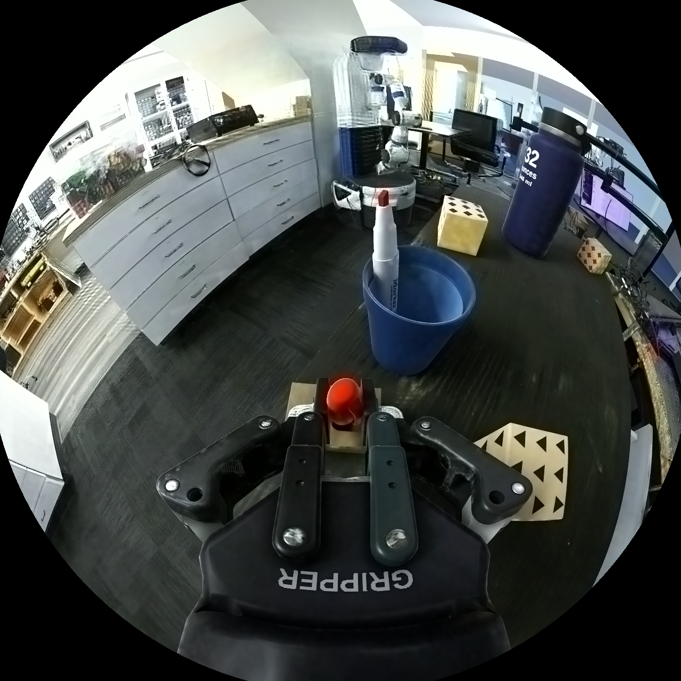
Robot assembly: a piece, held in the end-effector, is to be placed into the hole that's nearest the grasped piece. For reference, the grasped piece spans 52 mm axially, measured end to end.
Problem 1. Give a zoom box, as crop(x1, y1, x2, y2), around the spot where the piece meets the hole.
crop(290, 360, 390, 460)
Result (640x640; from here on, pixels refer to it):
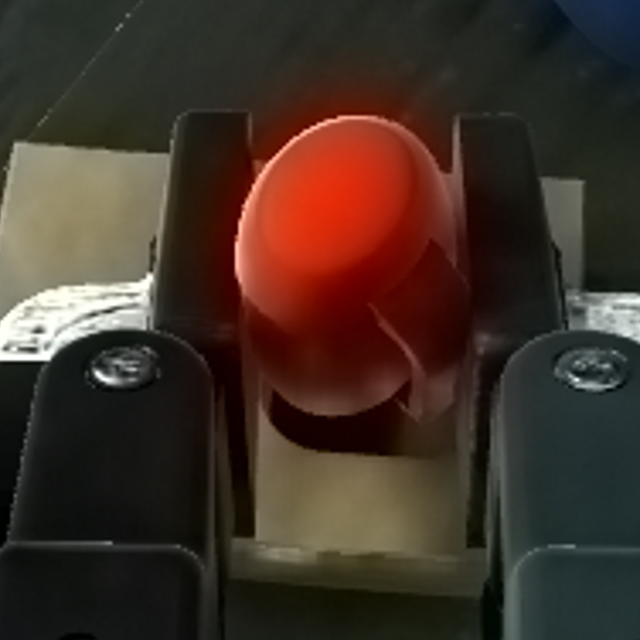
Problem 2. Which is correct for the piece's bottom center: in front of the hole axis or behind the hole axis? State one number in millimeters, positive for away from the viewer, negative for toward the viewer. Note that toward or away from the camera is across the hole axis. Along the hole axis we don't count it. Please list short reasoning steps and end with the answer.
Bottom at [369, 336], hole at [372, 362]
Gap along the axis ≈ 2.6 mm
Pushed straight in, it lands at [369, 343]
Its miss has a component of 18.9 px away from the viewer
Scale that way ≈ 9.25 px/mm
Offset = 18.9 / 9.25 = 2.0 mm
=> 2.0
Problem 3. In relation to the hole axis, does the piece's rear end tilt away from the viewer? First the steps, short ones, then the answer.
If it were straight, the piece would be seen about 17° from end-on
It's seen about 11° from end-on
Its rear end leans 17 - 11 = 6° toward the viewer, so its bottom points away from the viewer
=> No
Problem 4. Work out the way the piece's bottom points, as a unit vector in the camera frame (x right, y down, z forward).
[0.05, 0.46, 0.89]
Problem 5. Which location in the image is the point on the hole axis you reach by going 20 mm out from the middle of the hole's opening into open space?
[365, 304]
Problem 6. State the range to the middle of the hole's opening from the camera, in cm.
16.2 cm
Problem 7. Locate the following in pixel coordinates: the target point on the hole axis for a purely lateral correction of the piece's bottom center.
[371, 355]
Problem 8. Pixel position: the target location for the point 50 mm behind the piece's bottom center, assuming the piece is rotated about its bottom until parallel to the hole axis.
[346, 139]
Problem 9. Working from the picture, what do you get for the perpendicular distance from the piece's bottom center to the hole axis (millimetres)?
2.0 mm
